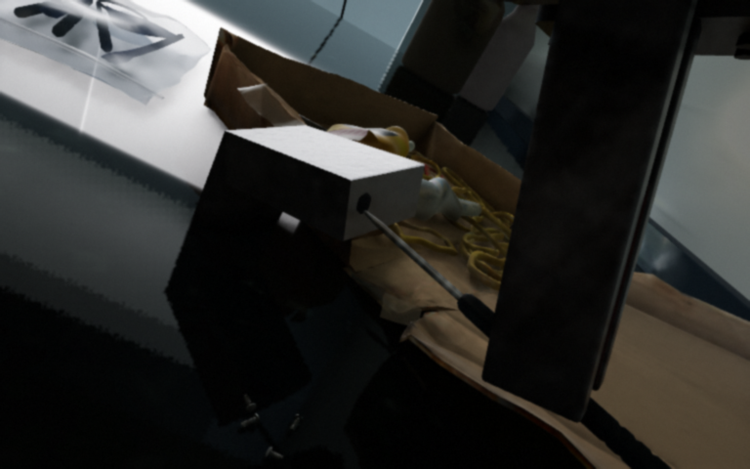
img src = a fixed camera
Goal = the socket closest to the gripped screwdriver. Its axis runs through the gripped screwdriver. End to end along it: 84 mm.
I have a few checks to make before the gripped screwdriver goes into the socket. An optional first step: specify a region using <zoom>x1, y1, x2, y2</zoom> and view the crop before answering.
<zoom>320, 140, 500, 320</zoom>
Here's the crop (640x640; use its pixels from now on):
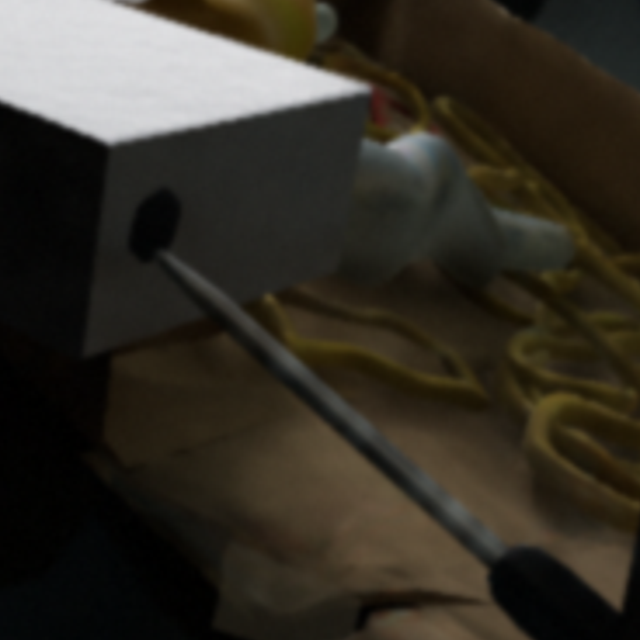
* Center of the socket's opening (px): (155, 225)
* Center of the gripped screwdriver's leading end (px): (157, 253)
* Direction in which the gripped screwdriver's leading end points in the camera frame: [-0.66, -0.61, 0.43]
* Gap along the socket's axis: 1.0 mm
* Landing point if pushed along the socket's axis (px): (147, 249)
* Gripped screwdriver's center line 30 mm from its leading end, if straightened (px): (540, 418)

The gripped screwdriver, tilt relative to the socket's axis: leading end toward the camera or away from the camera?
Toward

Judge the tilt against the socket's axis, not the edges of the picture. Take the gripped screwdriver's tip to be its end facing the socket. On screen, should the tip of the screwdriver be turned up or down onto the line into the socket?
down

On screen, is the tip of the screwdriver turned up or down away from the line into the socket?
up

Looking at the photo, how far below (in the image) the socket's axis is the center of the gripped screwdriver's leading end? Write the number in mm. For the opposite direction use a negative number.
1.7

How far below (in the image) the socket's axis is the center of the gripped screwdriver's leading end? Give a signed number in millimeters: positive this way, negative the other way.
1.7
